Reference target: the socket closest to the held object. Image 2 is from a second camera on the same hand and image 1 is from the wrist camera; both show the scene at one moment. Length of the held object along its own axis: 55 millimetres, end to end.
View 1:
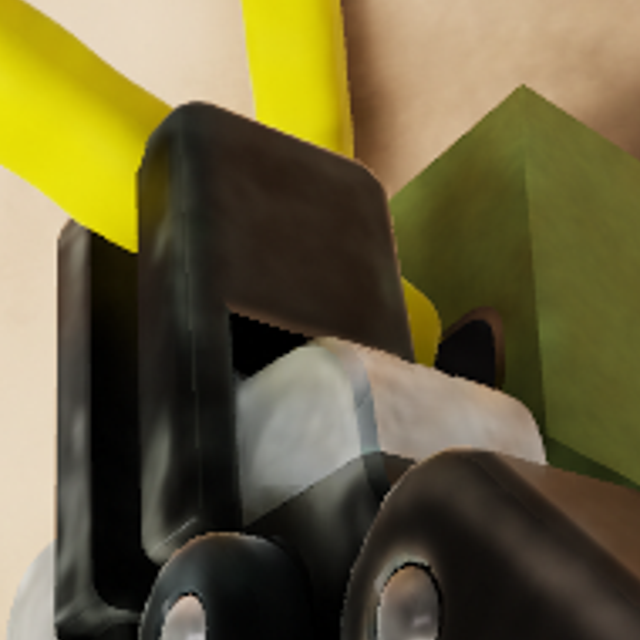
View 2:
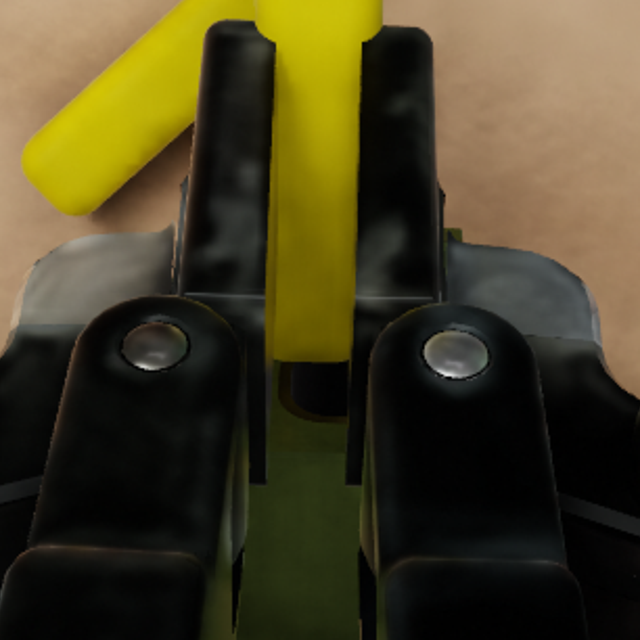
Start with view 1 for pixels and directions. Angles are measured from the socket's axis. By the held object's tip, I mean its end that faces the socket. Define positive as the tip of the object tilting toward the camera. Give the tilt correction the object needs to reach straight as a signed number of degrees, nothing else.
-7.4

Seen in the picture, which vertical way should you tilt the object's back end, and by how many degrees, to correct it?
Down, 7.2°

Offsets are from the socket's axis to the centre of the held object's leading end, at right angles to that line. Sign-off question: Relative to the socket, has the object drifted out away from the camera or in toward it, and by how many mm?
Out away from the camera, 6 mm
